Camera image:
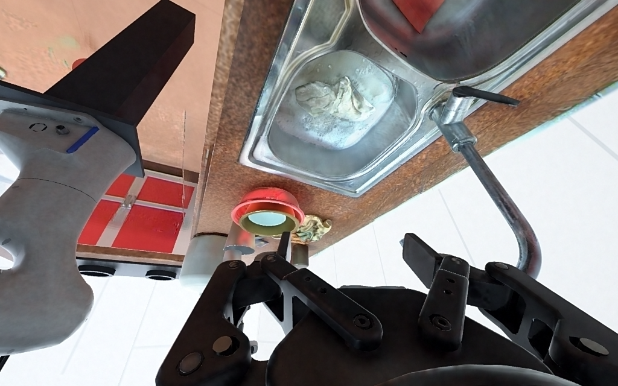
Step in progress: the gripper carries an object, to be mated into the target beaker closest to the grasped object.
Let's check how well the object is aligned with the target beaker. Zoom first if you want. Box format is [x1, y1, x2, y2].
[160, 210, 260, 310]
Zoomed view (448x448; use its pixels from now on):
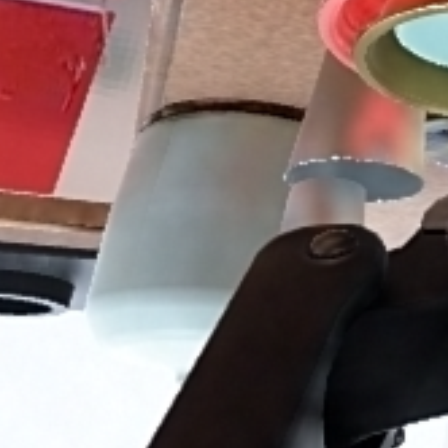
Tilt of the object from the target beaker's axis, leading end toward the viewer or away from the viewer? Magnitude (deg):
0°
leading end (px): [328, 187]
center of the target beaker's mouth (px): [355, 181]
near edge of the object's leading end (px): [330, 176]
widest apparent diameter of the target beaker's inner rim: 138 px
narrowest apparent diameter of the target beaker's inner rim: 42 px
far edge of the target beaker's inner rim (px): [351, 201]
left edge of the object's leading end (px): [292, 185]
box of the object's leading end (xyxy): [293, 176, 364, 197]
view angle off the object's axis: 73°
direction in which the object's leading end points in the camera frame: [-0.07, -0.84, 0.54]
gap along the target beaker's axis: 5.6 mm
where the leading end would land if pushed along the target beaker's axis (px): [330, 180]
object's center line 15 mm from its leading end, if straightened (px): [325, 205]
